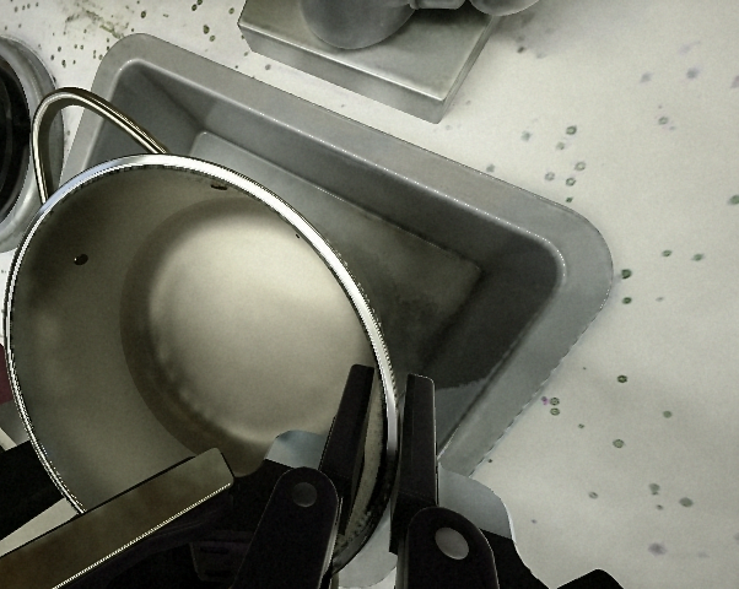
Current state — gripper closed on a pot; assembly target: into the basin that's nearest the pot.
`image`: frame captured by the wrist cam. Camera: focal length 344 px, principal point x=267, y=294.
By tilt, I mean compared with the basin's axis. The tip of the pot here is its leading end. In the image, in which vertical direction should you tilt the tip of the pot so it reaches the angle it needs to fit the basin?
Down
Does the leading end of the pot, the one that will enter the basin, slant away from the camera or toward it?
toward
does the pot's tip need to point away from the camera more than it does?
yes
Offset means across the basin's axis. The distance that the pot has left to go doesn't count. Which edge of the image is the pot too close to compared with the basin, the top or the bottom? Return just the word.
bottom
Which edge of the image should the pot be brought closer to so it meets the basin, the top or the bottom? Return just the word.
top
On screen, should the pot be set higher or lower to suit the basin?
higher
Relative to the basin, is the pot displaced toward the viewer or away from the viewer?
Toward the viewer
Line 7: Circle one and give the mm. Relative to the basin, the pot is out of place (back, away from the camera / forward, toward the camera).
Forward, toward the camera, 10.6 mm
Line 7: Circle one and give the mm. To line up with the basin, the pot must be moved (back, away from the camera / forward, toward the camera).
Back, away from the camera, 10.6 mm
